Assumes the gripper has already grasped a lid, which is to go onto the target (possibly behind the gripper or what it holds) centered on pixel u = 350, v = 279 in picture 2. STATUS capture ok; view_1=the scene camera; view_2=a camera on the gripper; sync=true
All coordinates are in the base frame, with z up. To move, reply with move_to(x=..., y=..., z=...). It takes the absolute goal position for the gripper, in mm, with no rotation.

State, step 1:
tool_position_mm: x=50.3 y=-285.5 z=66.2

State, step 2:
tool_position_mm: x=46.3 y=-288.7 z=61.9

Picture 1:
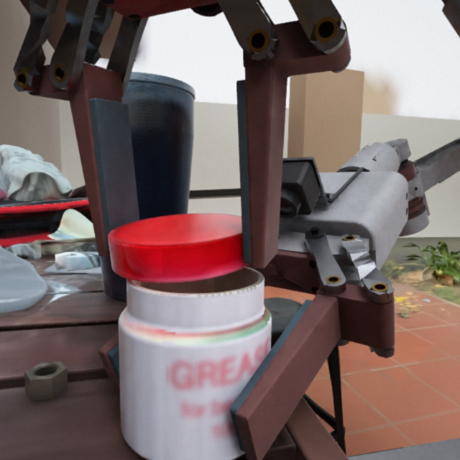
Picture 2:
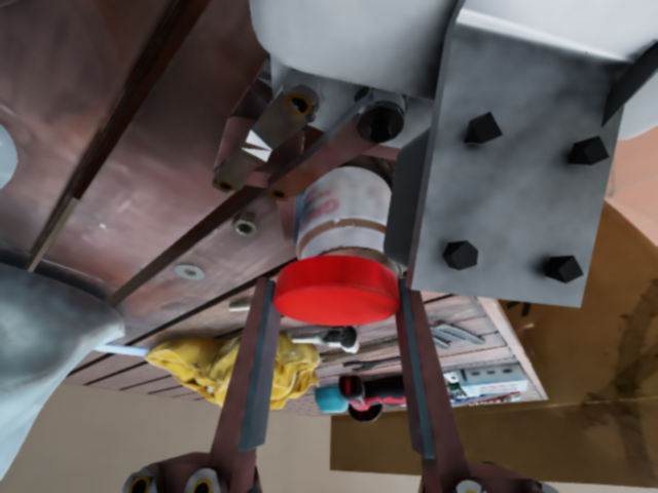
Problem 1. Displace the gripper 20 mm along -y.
move_to(x=46.3, y=-308.7, z=61.9)

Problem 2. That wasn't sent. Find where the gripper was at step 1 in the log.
x=50.3 y=-285.5 z=66.2

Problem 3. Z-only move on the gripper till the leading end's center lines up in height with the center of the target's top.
move_to(x=46.3, y=-288.7, z=56.4)
